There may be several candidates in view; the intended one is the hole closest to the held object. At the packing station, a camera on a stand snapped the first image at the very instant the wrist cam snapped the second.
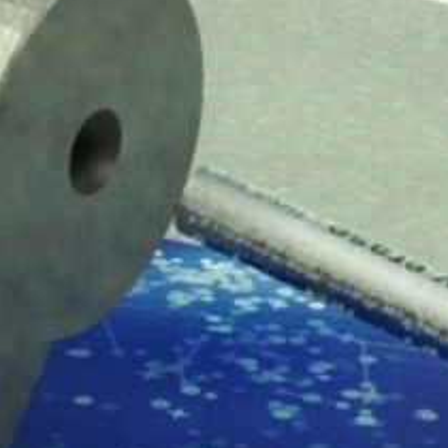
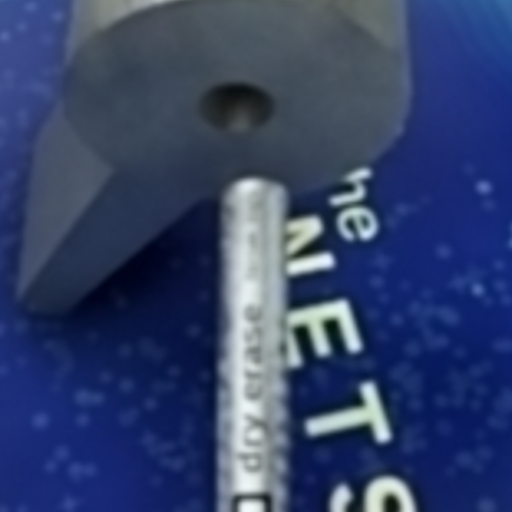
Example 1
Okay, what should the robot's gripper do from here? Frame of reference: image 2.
Swing the held object's tail end 8 degrees nearer to the camera, pivoting on its leading end. Move the held object 3.1 mm to the left and 3.3 mm nearer to the camera. Then push it straight in.
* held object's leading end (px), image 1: [192, 197]
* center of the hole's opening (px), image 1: [95, 152]
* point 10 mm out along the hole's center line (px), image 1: [159, 172]
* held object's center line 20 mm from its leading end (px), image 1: [322, 258]
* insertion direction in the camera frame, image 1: [-0.86, -0.28, 0.42]
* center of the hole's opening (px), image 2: [236, 107]
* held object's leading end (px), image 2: [254, 191]
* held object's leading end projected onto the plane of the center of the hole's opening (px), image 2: [256, 120]
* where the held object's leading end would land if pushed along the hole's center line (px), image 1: [107, 170]
